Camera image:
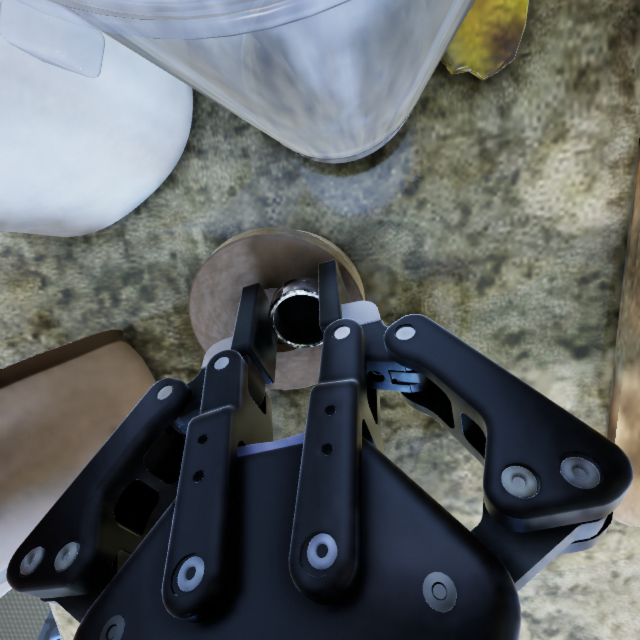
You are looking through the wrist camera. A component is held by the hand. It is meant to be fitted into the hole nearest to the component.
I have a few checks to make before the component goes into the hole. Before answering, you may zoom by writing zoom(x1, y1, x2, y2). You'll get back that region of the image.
zoom(220, 190, 480, 450)
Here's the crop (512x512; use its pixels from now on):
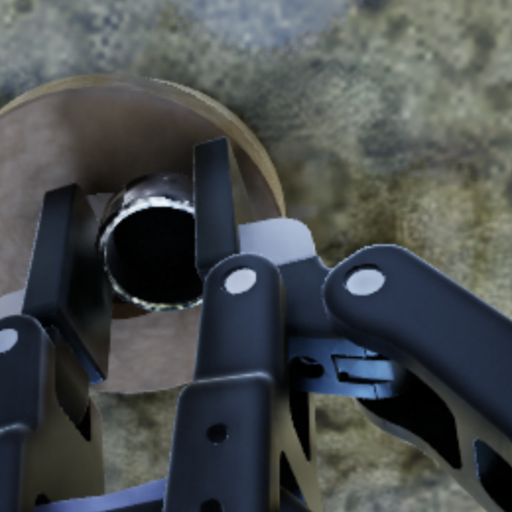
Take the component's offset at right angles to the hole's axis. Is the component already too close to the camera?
Yes
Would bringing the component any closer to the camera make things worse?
Yes
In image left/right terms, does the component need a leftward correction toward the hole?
Yes
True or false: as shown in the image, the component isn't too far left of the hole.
True
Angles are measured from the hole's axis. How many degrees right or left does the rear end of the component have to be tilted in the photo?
3° left.
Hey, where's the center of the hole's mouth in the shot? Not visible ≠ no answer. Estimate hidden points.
(111, 259)
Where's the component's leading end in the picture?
(165, 230)
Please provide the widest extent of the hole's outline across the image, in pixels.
146
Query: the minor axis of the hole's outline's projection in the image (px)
124
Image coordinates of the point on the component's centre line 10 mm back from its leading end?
(163, 254)
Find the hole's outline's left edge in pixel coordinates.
(40, 241)
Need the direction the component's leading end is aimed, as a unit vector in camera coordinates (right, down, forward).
[0.01, -0.54, 0.84]
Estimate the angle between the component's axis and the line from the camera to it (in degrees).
30
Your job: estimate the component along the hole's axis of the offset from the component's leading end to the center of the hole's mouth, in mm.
2.7
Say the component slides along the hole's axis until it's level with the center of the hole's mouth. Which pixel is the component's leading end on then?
(166, 224)
